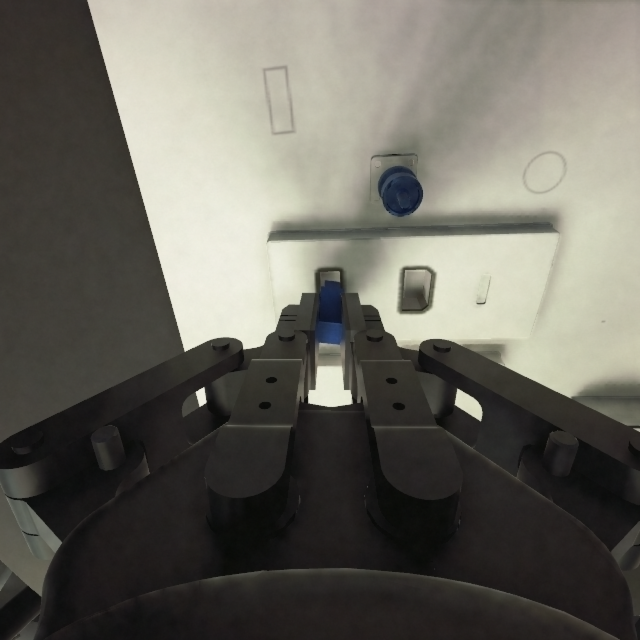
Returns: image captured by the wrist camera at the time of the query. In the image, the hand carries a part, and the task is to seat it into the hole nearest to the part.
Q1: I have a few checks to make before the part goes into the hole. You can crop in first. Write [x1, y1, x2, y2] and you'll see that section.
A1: [280, 270, 380, 370]
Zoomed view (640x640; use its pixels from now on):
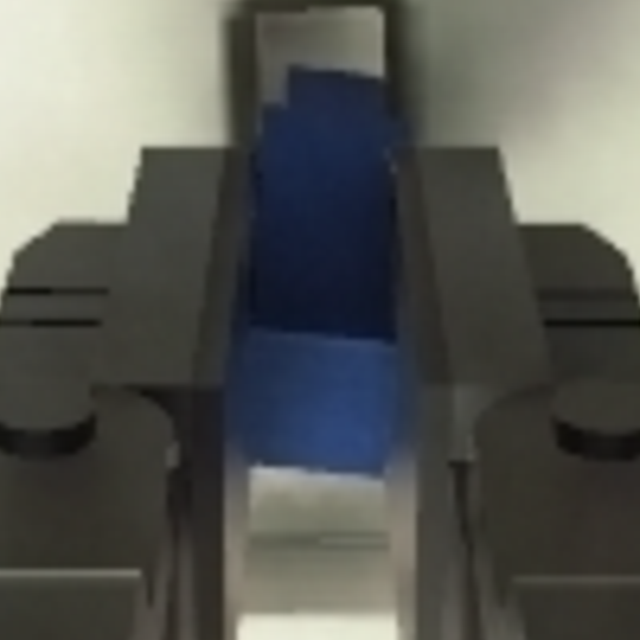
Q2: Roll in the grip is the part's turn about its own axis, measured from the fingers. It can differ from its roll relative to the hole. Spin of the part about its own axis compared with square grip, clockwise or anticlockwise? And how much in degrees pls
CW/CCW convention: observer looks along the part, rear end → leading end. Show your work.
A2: Across its leading end, its midline runs from (274, 184) to (369, 192)
Square in the fingers, that would run from (274, 187) to (369, 188)
So it's rolled about 5° clockwise
Final answer: clockwise, 5°
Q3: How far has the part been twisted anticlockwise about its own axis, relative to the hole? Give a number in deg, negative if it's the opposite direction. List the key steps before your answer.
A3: Across its leading end, its midline runs from (274, 184) to (369, 192)
Matched to the hole, that would run from (274, 188) to (369, 187)
So it's rolled about 6° clockwise
Final answer: -6
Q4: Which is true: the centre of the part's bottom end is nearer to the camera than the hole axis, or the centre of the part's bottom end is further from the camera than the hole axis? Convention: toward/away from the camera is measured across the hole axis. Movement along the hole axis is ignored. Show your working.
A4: Leading end at (322, 188), hole at (323, 145)
Gap along the axis ≈ 3.2 mm
Pushed straight in, it lands at (322, 164)
Its miss has a component of 19.7 px further from the camera
Scale that way ≈ 12.96 px/mm
Offset = 19.7 / 12.96 = 1.5 mm
Final answer: further
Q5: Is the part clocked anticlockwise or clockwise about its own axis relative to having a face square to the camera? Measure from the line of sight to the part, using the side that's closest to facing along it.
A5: clockwise
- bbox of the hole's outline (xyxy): [255, 12, 387, 270]
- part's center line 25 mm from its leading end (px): (320, 394)
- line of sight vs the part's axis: 29°
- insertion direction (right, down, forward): [0.03, -0.54, 0.84]
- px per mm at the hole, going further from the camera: 13.0
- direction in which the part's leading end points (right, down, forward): [0.03, -0.53, 0.85]
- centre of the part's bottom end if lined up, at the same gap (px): (323, 168)
